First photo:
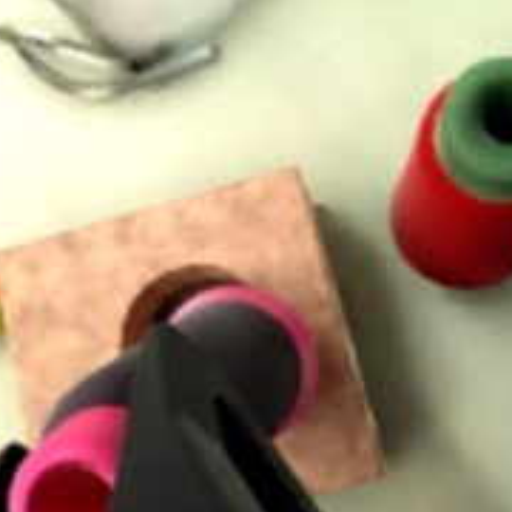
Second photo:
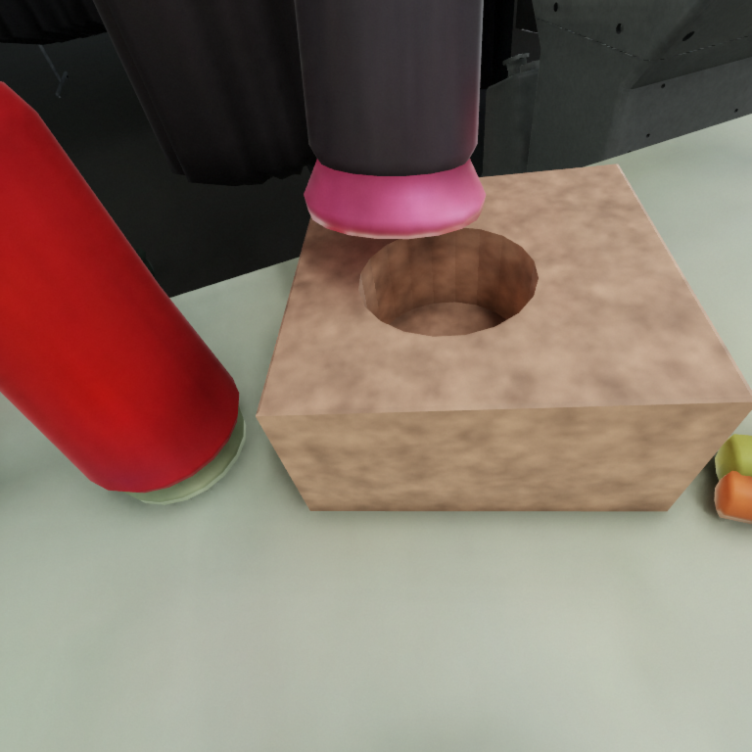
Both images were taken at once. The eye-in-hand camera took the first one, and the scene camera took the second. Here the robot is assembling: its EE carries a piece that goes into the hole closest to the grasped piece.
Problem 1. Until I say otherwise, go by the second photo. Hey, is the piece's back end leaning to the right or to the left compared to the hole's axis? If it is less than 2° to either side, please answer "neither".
right
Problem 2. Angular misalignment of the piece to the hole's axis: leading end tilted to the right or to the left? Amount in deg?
left, 6°
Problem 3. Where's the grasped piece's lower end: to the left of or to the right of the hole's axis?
left
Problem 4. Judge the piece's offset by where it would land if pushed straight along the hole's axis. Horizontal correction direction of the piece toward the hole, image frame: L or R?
R
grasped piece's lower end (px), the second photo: x=394, y=206
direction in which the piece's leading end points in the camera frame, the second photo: [0.02, 0.78, 0.63]
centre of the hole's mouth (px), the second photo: x=445, y=275
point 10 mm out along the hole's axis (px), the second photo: x=444, y=239
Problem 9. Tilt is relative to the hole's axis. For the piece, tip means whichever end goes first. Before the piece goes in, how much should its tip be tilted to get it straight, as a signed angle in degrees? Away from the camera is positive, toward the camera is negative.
+11°
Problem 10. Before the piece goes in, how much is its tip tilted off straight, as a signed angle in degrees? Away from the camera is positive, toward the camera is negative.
-11°
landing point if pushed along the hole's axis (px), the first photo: x=246, y=366
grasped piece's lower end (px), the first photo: x=238, y=364
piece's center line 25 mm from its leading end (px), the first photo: x=214, y=383
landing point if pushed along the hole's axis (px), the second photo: x=399, y=253
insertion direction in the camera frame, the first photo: [0.12, 0.24, 0.96]
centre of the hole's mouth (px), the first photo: x=196, y=340
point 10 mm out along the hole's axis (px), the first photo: x=188, y=337
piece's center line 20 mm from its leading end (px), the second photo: x=395, y=108
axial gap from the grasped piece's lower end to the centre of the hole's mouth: 13.1 mm
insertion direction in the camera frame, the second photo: [0.13, 0.64, 0.76]
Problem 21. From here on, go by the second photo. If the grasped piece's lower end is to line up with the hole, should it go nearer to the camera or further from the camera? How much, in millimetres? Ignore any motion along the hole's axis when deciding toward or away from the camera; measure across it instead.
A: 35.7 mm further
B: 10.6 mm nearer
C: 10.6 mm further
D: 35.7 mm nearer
B
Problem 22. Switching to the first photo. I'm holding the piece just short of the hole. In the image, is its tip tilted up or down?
Up
